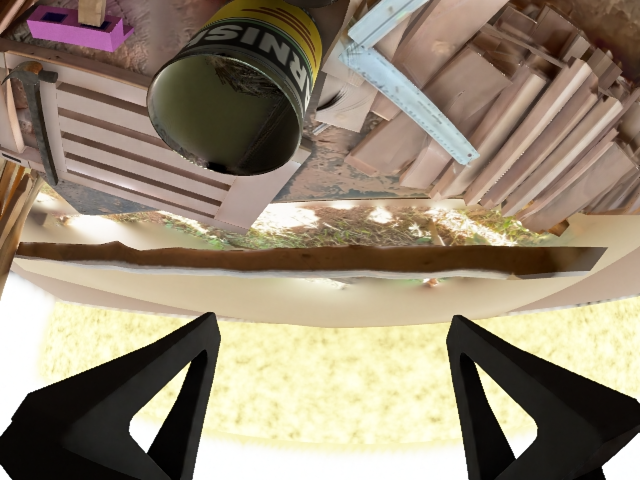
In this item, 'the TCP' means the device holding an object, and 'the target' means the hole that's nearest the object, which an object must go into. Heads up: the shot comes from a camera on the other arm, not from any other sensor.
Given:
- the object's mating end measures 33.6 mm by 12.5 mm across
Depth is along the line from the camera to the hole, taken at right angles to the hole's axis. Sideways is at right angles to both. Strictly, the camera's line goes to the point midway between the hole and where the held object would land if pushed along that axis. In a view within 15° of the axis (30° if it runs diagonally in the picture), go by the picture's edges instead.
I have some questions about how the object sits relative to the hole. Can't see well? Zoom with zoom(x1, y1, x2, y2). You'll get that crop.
zoom(50, 0, 150, 100)
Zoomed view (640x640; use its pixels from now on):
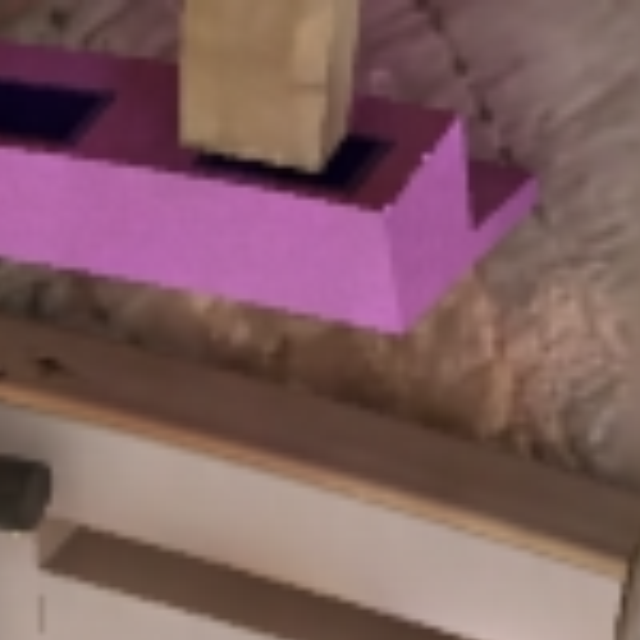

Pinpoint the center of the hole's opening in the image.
(293, 152)

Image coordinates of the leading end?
(264, 140)

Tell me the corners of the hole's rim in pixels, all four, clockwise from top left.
(244, 118), (379, 143), (344, 189), (208, 163)

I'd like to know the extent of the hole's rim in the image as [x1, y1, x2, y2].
[208, 118, 379, 189]

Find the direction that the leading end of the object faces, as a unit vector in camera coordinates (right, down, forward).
[-0.58, 0.08, 0.81]

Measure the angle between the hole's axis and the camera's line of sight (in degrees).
48

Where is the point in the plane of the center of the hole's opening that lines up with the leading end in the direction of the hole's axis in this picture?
(266, 151)

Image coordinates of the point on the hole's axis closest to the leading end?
(291, 142)

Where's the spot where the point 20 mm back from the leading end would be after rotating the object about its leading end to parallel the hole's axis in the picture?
(252, 72)

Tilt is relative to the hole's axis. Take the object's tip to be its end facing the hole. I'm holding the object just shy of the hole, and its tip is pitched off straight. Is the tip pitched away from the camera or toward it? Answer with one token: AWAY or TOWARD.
AWAY

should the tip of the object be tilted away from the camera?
no

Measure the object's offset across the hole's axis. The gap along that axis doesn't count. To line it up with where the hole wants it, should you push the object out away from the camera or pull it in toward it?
Pull in

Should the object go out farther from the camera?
No

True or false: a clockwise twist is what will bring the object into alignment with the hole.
True

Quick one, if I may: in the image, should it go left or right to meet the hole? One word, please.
right

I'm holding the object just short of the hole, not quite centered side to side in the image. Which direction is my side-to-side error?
Leftward.

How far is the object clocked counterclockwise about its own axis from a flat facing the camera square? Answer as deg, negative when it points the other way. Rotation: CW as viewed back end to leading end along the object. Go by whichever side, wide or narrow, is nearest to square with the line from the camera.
-26

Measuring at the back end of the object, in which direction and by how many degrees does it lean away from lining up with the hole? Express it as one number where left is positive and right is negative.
-8°
